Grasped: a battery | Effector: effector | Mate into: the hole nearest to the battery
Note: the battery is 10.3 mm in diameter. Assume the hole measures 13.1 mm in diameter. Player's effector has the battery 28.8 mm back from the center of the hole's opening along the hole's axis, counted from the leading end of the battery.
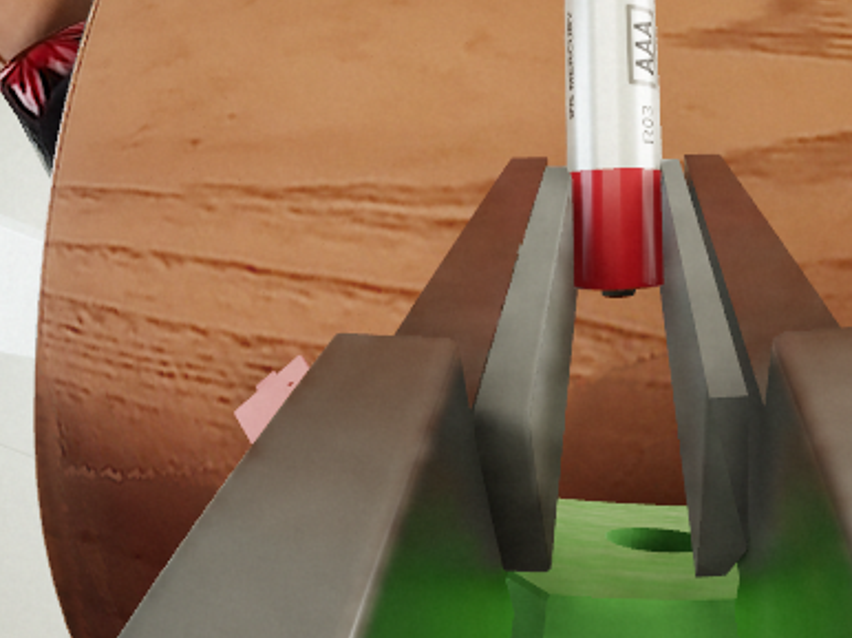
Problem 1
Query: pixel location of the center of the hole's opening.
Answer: (658, 539)
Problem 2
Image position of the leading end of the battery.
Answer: (618, 296)
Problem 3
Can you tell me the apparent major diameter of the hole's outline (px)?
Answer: 107
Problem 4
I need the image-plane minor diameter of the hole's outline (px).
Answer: 24
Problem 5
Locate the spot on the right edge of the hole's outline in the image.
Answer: (711, 542)
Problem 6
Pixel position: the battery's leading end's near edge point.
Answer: (616, 301)
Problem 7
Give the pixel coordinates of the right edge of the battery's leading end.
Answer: (666, 295)
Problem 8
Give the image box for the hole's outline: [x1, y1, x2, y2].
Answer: [604, 527, 711, 552]
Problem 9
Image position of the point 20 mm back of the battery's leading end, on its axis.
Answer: (612, 112)
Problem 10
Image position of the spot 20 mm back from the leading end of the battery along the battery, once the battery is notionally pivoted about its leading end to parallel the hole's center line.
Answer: (634, 124)
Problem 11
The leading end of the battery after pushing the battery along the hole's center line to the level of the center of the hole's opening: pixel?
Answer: (593, 558)
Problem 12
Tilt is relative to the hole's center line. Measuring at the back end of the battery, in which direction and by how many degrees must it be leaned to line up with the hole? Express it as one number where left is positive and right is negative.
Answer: -6°
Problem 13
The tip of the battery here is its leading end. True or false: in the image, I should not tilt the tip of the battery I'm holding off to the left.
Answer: False
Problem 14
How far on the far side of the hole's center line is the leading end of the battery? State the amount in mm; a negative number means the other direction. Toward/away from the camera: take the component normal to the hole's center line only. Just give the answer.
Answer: -11.9
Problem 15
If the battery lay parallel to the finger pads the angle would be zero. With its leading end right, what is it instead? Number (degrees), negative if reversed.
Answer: 1
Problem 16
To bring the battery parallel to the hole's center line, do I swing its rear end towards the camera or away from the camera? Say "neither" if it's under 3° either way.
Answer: Away
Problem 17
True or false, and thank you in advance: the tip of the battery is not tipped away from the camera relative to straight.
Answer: False
